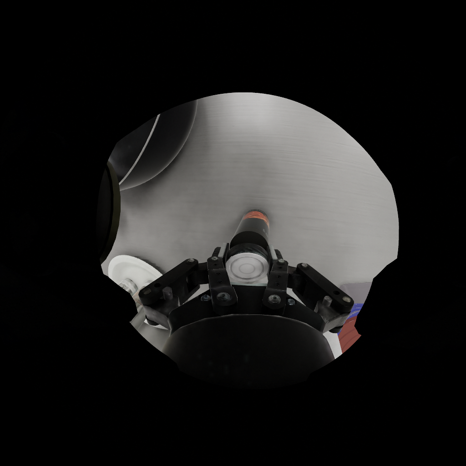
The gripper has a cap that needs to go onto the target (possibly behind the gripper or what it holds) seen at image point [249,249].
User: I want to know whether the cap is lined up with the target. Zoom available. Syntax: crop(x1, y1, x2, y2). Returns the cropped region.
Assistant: crop(190, 190, 290, 290)
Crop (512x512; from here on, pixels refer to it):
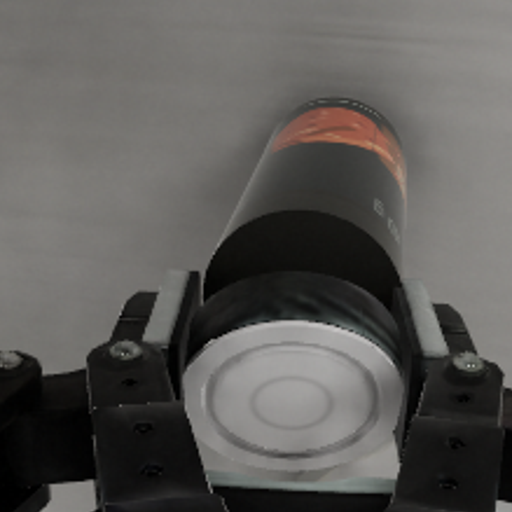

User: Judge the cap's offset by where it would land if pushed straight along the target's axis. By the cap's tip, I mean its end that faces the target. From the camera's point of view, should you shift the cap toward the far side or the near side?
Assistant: The near side

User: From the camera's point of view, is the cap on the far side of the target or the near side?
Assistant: The far side

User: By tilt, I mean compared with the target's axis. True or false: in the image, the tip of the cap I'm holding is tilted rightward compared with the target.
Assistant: False

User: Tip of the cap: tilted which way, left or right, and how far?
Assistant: 9° to the left

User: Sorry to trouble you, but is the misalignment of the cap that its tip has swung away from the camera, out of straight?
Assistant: No

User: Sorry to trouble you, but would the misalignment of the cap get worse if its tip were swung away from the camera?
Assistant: No
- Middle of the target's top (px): (302, 304)
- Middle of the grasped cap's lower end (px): (292, 351)
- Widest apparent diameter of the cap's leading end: 216 px
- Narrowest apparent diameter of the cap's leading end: 148 px
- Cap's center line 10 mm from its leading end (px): (292, 392)
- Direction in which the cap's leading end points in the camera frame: [0.07, -0.62, 0.78]
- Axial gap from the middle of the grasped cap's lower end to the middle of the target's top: 12.2 mm
